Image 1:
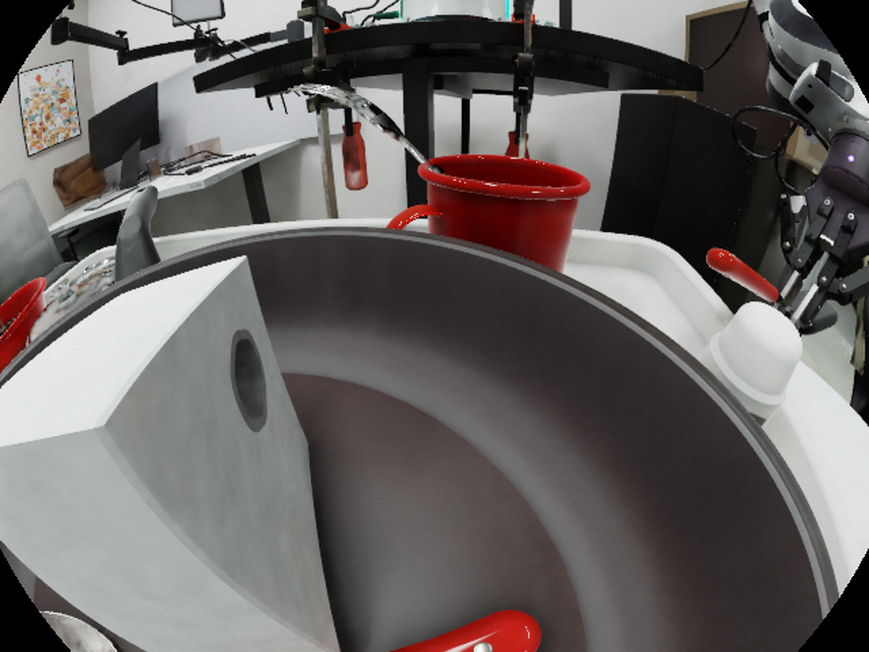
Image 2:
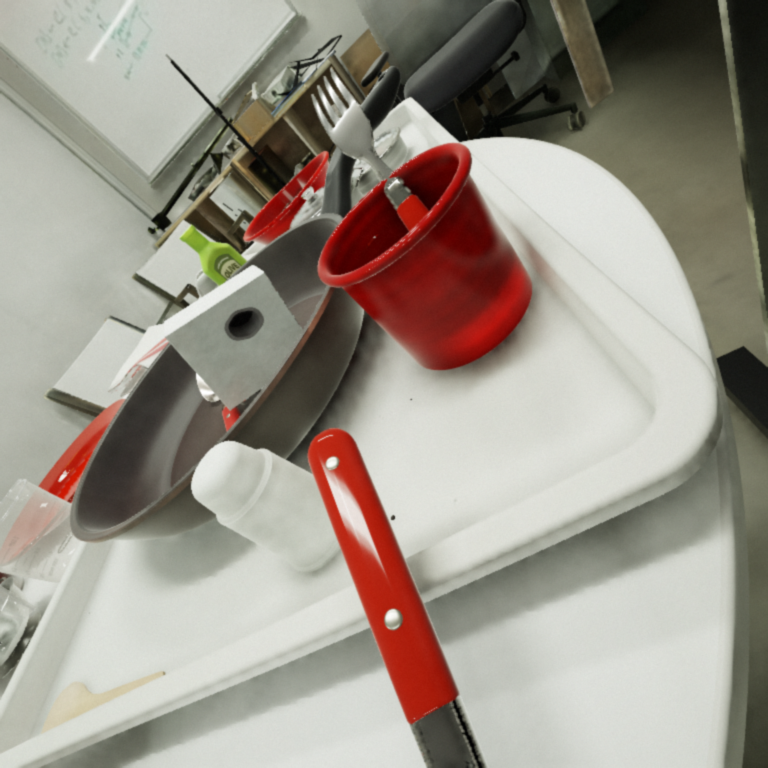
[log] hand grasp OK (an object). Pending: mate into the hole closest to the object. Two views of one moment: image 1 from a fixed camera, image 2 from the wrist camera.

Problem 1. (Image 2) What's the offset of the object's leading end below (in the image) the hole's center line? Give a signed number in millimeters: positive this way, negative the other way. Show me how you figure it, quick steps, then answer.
Leading end at (324,433), hole at (244,324)
Gap along the axis ≈ 189.8 mm
Pushed straight in, it lands at (243,320)
Its miss has a component of 3.5 px up in the image
Scale that way ≈ 1.35 px/mm
Offset = 3.5 / 1.35 = 2.6 mm
Answer: -2.6

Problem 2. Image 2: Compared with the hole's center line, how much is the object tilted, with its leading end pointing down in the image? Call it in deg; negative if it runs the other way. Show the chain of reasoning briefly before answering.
Leading end at (324,433)
50 mm back along its center line: (376,561)
If it were straight, that would be at (383,515)
The difference has a component of 53.4 px down in the image
At about 2.86 px/mm, that's 53.4 / 2.86 = 18.7 mm
Its back end leans asin(18.7 / 50) = 22° that way, so its leading end points up in the image
Answer: -22

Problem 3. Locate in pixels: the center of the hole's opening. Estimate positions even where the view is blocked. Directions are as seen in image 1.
(250,377)

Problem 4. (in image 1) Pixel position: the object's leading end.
(713,256)

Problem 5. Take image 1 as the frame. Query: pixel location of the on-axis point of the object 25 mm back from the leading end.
(734,269)

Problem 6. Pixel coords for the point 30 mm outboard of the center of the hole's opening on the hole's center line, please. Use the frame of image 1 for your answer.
(373,347)

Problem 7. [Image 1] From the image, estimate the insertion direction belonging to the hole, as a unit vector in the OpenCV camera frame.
[-0.93, 0.23, -0.28]

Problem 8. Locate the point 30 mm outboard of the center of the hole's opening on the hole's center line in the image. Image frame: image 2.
(251,333)

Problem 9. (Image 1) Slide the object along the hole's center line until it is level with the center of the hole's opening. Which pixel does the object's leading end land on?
(247,366)

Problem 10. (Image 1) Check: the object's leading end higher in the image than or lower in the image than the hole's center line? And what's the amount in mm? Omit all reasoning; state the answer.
2.6 mm higher

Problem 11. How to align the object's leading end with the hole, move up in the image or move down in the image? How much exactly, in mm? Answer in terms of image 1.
2.6 mm down
